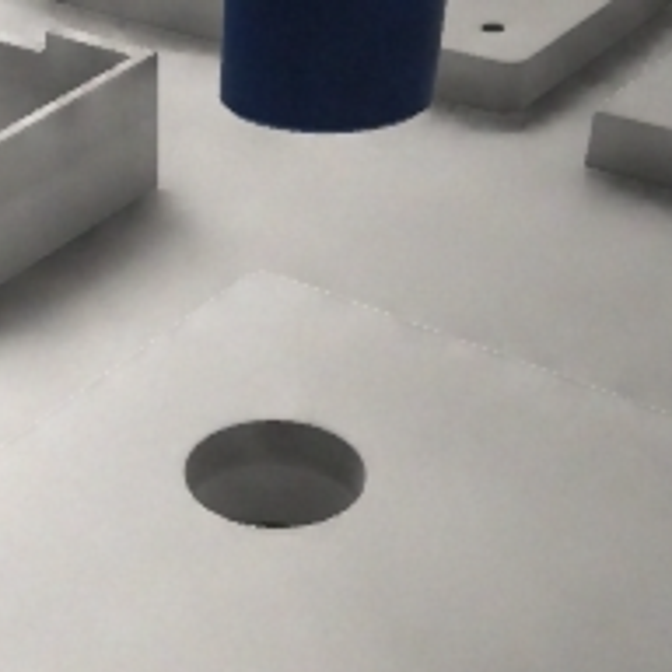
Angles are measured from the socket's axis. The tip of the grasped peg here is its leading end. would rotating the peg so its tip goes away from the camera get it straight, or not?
yes

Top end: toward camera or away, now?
away

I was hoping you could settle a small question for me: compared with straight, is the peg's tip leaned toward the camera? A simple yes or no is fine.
Yes

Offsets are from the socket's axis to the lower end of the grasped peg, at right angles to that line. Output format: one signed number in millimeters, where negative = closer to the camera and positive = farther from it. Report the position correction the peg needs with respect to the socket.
6.0

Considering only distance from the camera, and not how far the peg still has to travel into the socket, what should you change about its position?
Move it farther from the camera

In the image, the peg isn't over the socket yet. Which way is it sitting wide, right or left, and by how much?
Right, 2.3 mm
